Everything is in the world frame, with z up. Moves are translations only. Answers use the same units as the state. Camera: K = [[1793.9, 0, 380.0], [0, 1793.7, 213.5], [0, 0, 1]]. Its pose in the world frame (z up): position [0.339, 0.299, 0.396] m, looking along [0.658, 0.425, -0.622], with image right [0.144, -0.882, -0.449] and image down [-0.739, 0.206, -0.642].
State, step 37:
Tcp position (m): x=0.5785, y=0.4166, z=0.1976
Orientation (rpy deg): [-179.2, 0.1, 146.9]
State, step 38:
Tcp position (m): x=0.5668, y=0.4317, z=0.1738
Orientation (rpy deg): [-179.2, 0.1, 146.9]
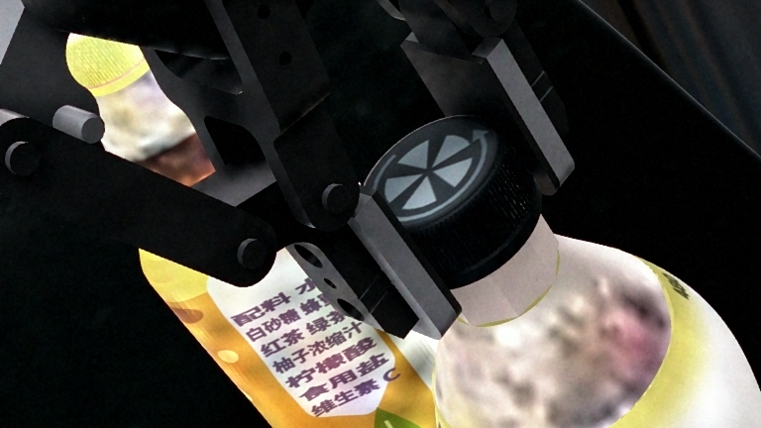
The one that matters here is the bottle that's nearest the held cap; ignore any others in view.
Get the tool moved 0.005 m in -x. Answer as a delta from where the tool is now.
x=-0.0050, y=0.0000, z=0.0000
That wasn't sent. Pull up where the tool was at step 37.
x=0.5785, y=0.4166, z=0.1976
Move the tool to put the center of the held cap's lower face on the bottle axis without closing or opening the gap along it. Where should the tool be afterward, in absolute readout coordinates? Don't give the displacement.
x=0.5669, y=0.4316, z=0.1738
